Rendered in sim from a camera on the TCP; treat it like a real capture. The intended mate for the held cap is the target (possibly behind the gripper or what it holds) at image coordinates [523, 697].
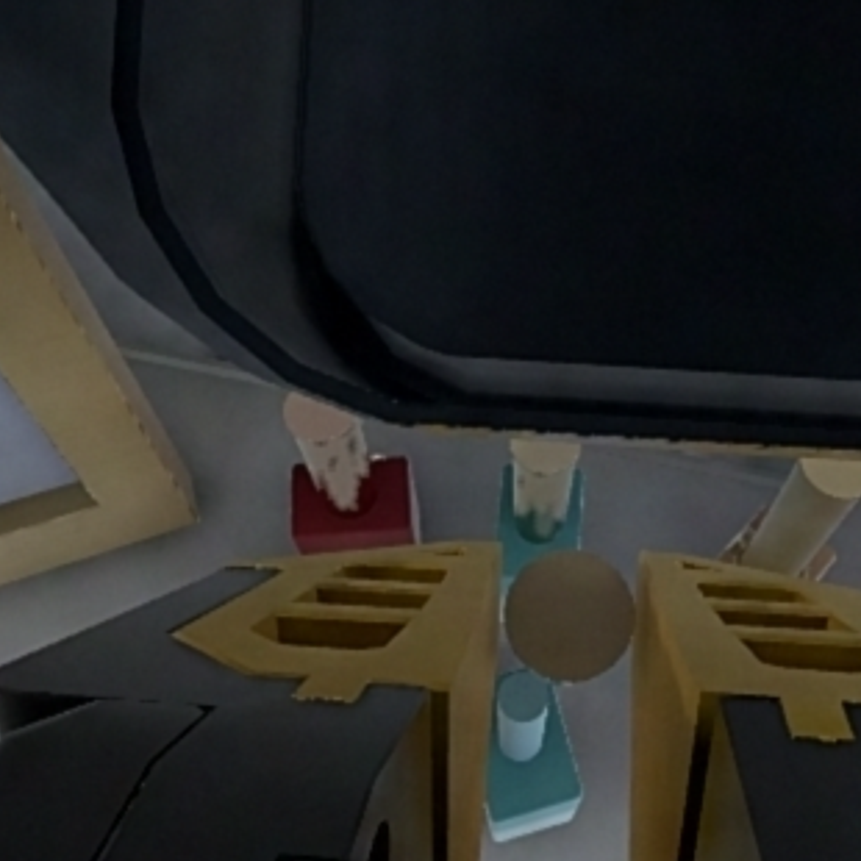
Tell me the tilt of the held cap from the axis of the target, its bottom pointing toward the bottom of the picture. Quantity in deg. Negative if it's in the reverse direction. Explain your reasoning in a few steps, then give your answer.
Bottom at (560, 645)
30 mm back along its center line: (565, 627)
If it were straight, that would be at (572, 576)
The difference has a component of 48.7 px toward the bottom of the picture
At about 7.45 px/mm, that's 48.7 / 7.45 = 6.5 mm
Its tail end leans asin(6.5 / 30) = 13° that way, so its bottom points toward the top of the picture
Final answer: -13
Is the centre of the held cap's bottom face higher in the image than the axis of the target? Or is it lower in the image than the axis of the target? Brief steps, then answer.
Bottom at (560, 645), target at (523, 697)
Gap along the axis ≈ 27.2 mm
Pushed straight on, it lands at (552, 689)
Its miss has a component of 8.1 px toward the top of the picture
Scale that way ≈ 5.44 px/mm
Offset = 8.1 / 5.44 = 1.5 mm
Final answer: Higher
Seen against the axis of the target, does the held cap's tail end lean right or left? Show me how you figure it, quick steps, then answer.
Bottom at (560, 645)
30 mm back along its center line: (565, 627)
If it were straight, that would be at (572, 576)
The difference has a component of 7.1 px left
At about 7.81 px/mm, that's 7.1 / 7.81 = 0.9 mm
Its tail end leans asin(0.9 / 30) = 2° that way, so its bottom points right
Final answer: Left
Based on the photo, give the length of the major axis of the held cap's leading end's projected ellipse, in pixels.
80
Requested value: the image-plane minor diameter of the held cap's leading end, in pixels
78
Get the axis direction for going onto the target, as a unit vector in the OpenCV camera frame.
[-0.04, 0.47, 0.88]
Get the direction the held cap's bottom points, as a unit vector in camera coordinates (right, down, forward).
[-0.01, 0.27, 0.96]
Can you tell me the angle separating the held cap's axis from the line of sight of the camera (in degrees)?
5
